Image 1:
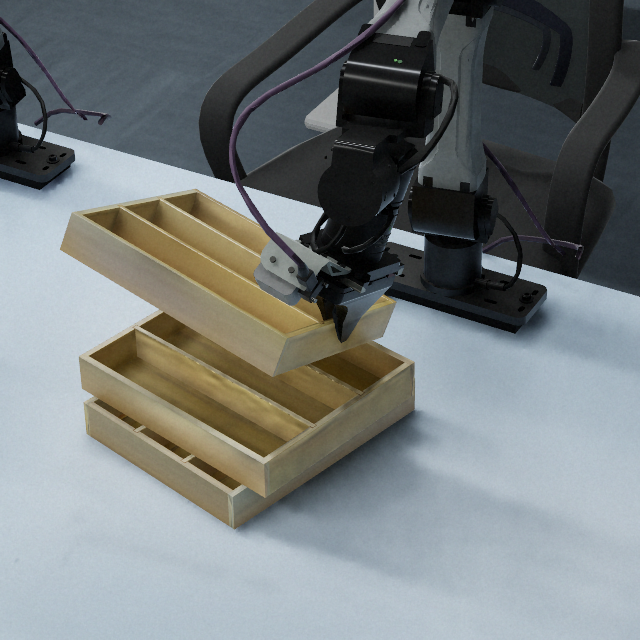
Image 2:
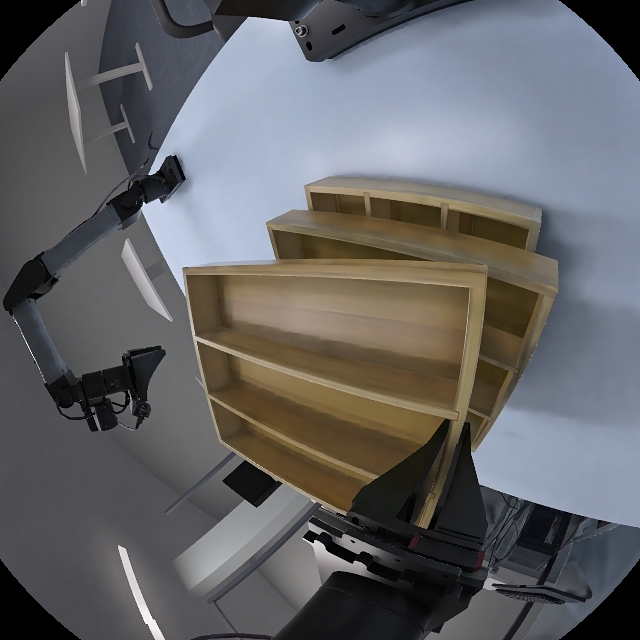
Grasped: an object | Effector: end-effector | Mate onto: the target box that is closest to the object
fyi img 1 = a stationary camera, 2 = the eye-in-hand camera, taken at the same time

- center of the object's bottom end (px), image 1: [224, 294]
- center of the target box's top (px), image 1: [246, 359]
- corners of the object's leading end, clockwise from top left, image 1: [59, 249], [183, 222], [383, 337], [272, 377]
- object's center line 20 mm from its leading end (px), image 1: [231, 276]
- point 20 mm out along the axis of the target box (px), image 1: [245, 342]
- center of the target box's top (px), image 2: [380, 345]
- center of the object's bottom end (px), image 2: [314, 384]
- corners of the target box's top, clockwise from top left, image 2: [264, 222], [559, 288], [474, 453], [306, 364]
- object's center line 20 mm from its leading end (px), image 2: [300, 394]
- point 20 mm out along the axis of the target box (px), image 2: [368, 358]
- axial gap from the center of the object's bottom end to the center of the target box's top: 67 mm
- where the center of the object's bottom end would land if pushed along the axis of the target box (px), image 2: [360, 338]
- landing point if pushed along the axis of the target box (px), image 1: [227, 351]
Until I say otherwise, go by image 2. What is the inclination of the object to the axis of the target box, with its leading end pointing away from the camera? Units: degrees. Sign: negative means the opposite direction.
23
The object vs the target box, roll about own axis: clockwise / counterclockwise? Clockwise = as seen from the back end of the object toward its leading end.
counterclockwise
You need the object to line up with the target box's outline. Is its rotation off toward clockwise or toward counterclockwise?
It's off toward counterclockwise.
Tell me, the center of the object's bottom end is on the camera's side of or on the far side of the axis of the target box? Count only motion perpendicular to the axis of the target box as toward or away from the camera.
far side
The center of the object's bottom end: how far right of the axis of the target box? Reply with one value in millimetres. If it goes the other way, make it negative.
-18
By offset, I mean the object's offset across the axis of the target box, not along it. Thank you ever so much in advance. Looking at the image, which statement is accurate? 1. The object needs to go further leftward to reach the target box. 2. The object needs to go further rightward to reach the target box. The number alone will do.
2
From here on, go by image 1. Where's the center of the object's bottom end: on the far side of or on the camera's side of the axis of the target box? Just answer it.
far side
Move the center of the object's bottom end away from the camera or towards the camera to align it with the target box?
towards
